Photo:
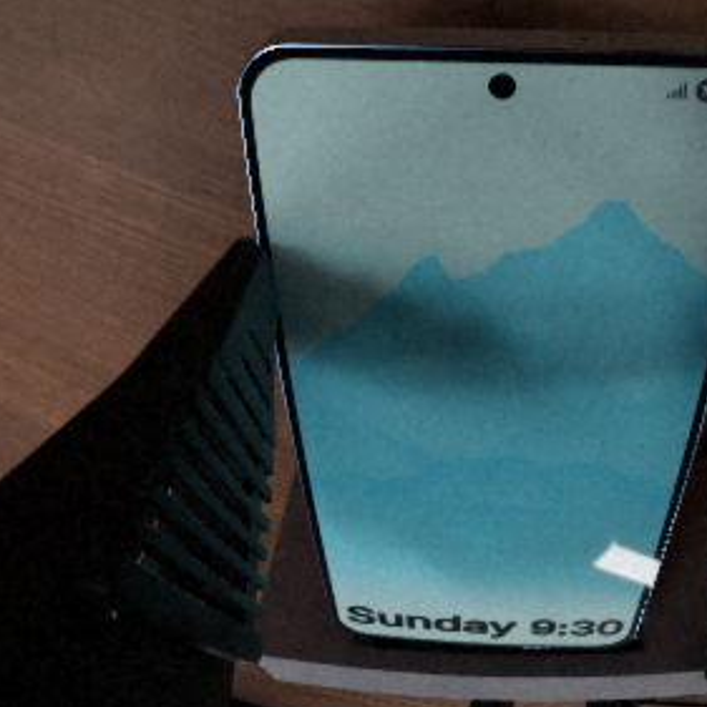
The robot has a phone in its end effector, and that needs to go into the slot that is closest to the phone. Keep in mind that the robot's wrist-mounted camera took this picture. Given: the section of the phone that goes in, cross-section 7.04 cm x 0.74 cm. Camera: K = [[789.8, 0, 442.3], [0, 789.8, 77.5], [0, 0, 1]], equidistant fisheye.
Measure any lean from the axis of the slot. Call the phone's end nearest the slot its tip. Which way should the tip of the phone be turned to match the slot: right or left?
Right
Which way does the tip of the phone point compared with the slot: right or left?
Left
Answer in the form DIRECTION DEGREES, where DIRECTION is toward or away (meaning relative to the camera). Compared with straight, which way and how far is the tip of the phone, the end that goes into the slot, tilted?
toward 6
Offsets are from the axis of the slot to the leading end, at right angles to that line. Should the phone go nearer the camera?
No
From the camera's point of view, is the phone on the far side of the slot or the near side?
The near side
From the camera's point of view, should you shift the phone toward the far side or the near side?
The far side
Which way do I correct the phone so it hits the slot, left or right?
right
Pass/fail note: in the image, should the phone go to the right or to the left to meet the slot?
To the right
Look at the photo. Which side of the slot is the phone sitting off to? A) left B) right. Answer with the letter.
A
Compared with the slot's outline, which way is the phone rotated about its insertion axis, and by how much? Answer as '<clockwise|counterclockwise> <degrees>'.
counterclockwise 2
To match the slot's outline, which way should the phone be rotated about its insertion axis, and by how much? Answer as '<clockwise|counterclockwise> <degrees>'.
clockwise 2
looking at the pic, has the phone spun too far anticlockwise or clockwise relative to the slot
anticlockwise
